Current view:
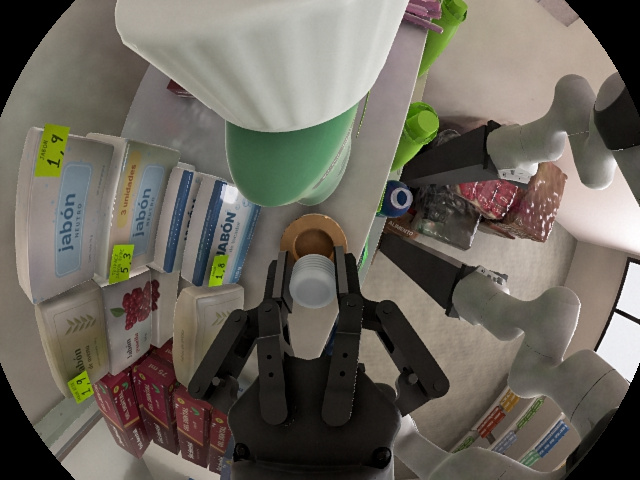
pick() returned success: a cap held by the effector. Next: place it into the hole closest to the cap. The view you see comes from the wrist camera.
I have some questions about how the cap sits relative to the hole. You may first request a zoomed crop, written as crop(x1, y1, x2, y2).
crop(230, 220, 370, 360)
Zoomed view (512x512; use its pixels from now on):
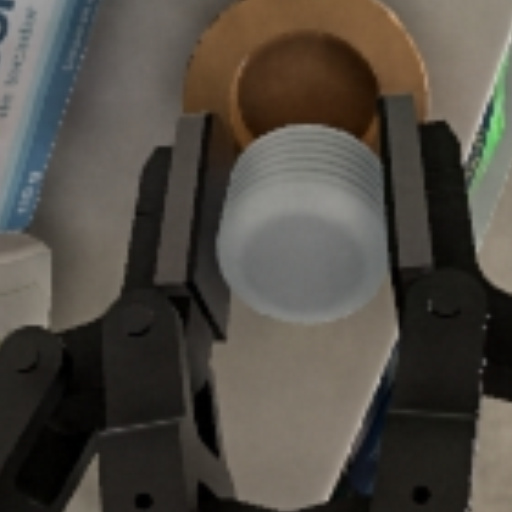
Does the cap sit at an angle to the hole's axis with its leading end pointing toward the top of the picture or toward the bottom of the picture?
up
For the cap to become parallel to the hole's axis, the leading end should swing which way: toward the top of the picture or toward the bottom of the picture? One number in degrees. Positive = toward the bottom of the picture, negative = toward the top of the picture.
14
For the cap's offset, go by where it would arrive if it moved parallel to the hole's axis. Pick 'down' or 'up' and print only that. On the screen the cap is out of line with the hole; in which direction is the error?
down
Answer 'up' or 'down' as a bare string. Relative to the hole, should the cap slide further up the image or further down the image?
up
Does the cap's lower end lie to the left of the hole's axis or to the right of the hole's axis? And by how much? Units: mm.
right, 1.5 mm
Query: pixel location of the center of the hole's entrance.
(304, 106)
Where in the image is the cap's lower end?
(309, 194)
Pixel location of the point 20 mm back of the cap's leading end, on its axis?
(301, 256)
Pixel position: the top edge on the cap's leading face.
(307, 122)
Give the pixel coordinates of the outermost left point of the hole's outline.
(228, 105)
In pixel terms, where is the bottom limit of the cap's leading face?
(310, 260)
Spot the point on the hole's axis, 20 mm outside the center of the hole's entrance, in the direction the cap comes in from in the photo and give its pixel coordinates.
(300, 127)
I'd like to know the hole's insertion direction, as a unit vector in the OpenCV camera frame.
[0.02, -0.16, 0.99]
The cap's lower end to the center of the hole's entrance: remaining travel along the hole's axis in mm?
Unclear when looking along the axis: about 10 to 29 mm. A look from the side would help.
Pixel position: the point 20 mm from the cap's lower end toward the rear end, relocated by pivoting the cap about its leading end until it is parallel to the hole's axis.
(304, 230)
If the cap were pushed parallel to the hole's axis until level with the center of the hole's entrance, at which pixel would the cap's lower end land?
(312, 170)
